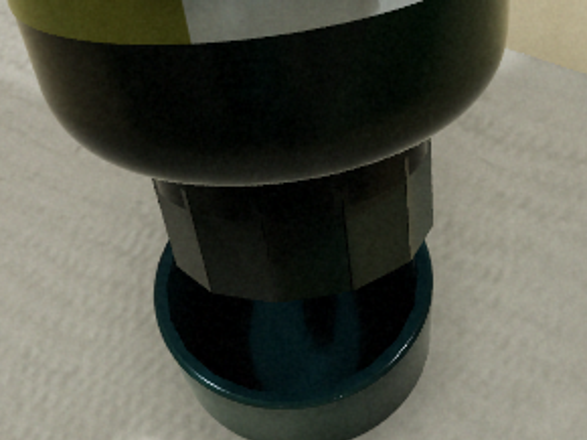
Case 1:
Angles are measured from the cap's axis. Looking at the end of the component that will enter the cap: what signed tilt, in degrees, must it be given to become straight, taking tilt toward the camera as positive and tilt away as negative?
-25°
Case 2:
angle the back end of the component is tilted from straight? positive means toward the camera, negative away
-25°
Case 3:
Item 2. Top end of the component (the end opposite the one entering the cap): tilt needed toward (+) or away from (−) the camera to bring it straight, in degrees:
25°
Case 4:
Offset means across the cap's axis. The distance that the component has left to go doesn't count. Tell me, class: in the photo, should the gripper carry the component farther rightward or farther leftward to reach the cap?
It should carry it farther leftward.
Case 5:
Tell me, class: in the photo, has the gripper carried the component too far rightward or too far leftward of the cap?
It has carried it too far rightward.
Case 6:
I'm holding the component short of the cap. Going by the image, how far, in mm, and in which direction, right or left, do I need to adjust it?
3 mm, left
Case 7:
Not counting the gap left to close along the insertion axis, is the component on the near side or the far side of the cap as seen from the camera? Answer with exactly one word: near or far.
far
